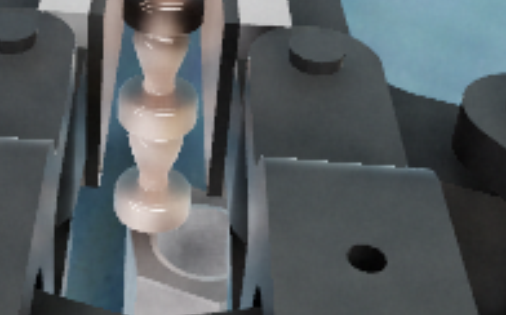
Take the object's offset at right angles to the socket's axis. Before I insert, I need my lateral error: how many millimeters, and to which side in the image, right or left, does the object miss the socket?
7.9 mm, left
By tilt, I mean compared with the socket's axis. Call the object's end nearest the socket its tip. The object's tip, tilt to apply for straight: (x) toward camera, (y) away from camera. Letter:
y
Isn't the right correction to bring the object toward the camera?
Yes
